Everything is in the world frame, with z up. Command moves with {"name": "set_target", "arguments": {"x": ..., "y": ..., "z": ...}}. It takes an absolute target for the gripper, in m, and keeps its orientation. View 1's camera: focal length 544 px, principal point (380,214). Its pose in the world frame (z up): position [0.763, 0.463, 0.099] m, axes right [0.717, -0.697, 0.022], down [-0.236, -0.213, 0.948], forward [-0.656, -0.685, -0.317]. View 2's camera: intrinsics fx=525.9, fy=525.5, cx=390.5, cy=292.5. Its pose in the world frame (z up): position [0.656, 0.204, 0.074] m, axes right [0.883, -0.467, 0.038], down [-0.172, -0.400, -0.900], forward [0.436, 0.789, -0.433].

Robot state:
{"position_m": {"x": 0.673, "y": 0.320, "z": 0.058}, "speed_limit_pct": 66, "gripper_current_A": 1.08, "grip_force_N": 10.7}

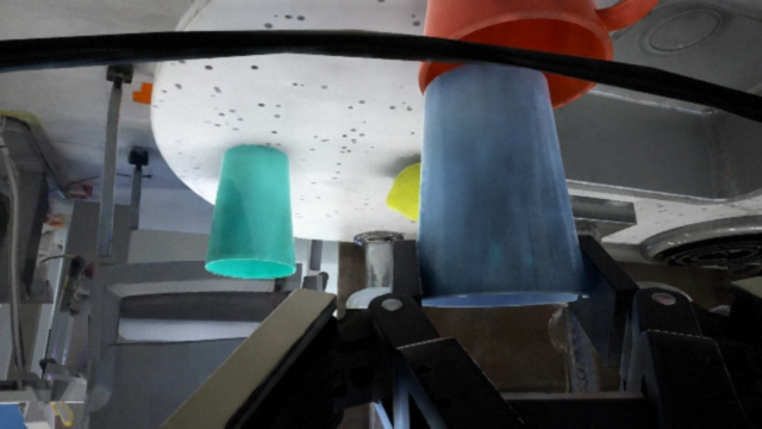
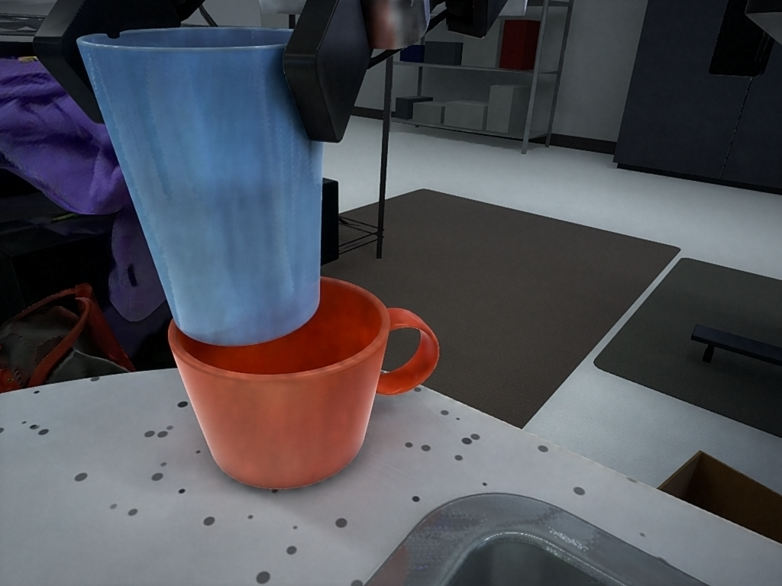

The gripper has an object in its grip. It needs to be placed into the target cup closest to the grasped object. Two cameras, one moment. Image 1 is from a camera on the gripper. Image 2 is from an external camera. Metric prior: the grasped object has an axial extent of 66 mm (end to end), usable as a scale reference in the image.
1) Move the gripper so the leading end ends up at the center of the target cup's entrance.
{"name": "set_target", "arguments": {"x": 0.681, "y": 0.316, "z": 0.055}}
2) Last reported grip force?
10.7 N
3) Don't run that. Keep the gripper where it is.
{"name": "set_target", "arguments": {"x": 0.673, "y": 0.320, "z": 0.058}}
